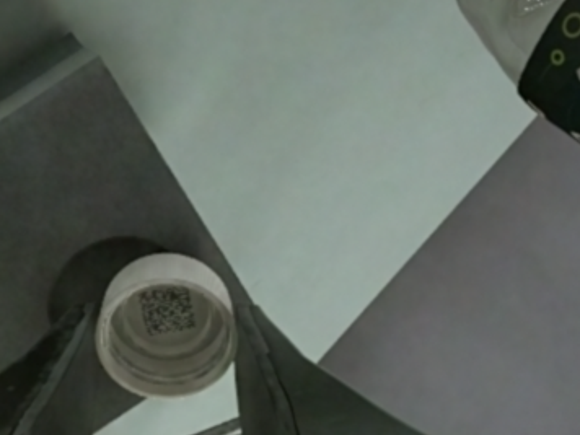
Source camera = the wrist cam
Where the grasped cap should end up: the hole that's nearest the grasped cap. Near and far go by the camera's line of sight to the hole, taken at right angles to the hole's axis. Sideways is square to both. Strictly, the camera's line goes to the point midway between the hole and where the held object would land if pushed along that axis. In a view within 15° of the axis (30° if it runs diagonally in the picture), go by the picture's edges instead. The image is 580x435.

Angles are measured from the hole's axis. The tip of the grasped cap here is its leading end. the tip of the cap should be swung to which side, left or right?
left
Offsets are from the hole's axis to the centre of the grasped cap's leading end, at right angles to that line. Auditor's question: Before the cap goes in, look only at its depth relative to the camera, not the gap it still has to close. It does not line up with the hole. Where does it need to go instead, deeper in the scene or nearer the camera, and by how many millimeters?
Nearer the camera, 4 mm
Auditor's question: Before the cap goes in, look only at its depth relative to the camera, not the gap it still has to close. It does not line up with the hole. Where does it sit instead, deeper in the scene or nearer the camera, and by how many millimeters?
Deeper in the scene, 4 mm
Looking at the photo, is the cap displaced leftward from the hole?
No
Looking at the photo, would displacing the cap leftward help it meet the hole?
Yes
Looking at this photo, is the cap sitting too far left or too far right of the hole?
It's sitting too far right.
